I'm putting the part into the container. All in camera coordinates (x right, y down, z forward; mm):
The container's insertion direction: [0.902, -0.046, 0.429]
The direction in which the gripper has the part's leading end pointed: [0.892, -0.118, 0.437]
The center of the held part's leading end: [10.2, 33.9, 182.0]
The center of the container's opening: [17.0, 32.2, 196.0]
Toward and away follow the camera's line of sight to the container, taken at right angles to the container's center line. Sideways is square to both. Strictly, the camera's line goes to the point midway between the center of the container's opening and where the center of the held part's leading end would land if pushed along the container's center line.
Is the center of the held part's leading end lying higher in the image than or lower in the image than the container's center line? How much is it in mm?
3.3 mm lower
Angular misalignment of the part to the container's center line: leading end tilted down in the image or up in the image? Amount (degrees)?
4 degrees up
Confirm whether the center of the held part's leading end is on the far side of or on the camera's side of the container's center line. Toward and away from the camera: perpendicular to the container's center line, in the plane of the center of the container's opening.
camera's side
